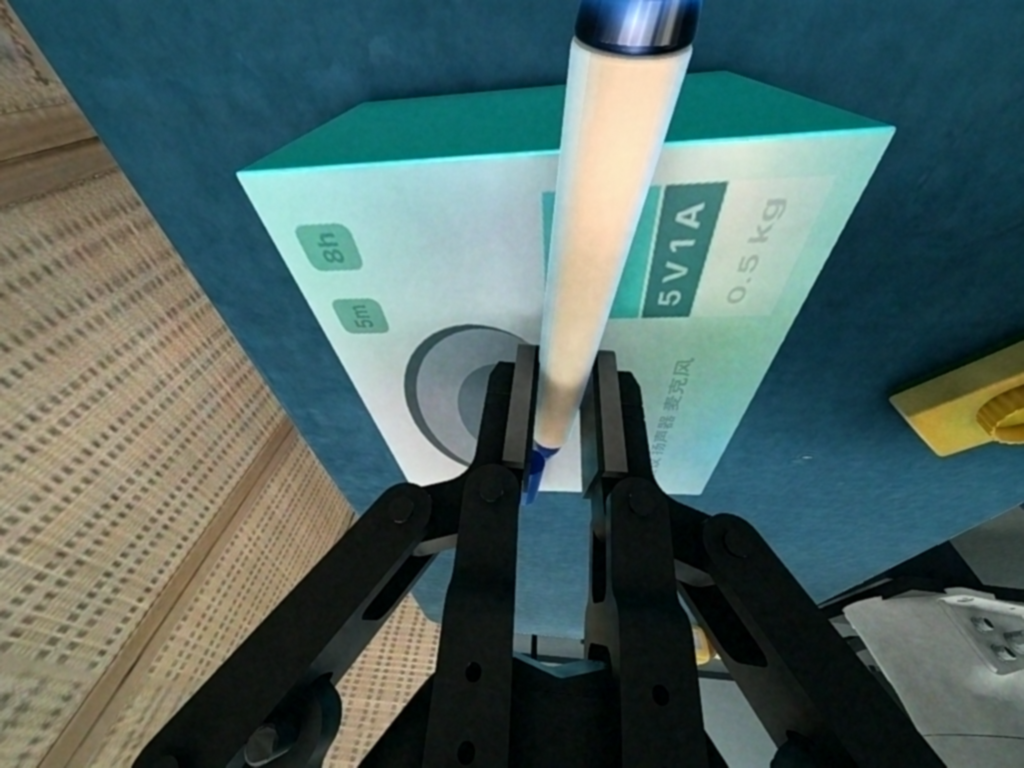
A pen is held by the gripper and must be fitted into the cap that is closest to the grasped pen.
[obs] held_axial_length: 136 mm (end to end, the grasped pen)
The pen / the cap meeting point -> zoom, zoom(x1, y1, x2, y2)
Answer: zoom(460, 400, 610, 550)
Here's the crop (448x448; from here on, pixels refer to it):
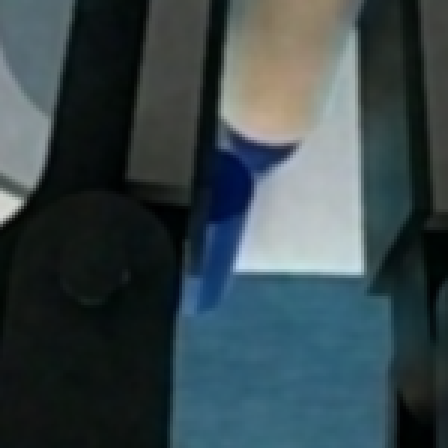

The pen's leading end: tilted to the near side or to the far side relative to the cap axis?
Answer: far side

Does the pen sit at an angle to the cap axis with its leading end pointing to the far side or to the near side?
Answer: far side

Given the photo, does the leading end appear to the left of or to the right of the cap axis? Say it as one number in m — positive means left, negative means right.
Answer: -0.0064
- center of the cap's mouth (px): (208, 183)
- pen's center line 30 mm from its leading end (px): (278, 62)
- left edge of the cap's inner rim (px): (166, 174)
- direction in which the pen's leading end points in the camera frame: [0.00, 0.55, 0.83]
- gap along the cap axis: 0.0130 m
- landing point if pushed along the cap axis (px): (246, 209)
